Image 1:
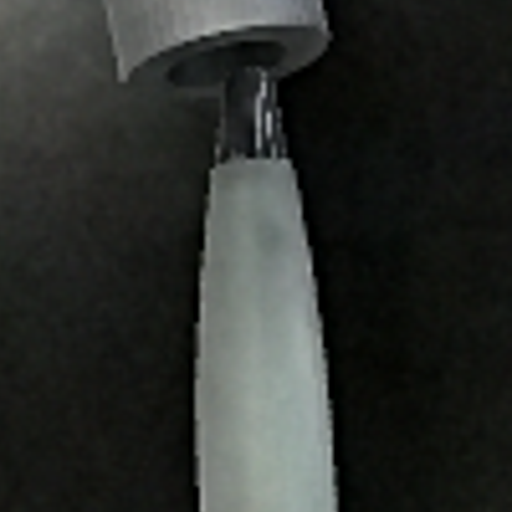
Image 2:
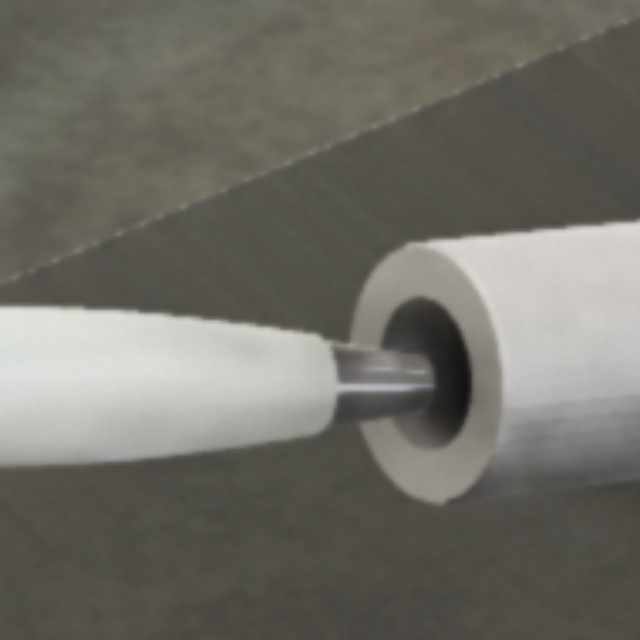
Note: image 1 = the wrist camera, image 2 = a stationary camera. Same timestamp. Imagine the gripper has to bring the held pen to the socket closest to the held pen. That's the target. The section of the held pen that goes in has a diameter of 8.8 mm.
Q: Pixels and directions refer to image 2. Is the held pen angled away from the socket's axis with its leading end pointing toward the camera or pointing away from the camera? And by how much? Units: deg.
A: 9° toward
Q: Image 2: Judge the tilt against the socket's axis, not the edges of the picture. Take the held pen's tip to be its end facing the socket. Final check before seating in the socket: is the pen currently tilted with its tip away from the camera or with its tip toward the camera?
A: It is tilted with its tip 9° toward the camera.
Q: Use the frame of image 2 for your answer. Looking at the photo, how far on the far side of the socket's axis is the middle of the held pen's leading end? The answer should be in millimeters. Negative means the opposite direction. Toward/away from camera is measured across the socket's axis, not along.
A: -1
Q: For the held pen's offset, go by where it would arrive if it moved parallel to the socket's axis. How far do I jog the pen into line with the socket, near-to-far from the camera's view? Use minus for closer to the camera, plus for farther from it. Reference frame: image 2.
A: +1 mm
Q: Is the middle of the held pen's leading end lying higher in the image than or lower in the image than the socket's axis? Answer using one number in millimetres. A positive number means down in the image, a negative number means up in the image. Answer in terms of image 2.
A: 1
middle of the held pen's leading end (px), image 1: [247, 73]
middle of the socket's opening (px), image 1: [227, 64]
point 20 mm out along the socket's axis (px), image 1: [279, 289]
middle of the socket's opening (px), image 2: [425, 373]
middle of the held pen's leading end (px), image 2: [423, 383]
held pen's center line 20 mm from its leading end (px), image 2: [163, 386]
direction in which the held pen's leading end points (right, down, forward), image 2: [0.90, 0.00, 0.43]
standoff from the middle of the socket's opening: 1 mm
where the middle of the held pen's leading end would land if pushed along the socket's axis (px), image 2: [437, 382]
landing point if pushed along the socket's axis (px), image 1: [244, 59]
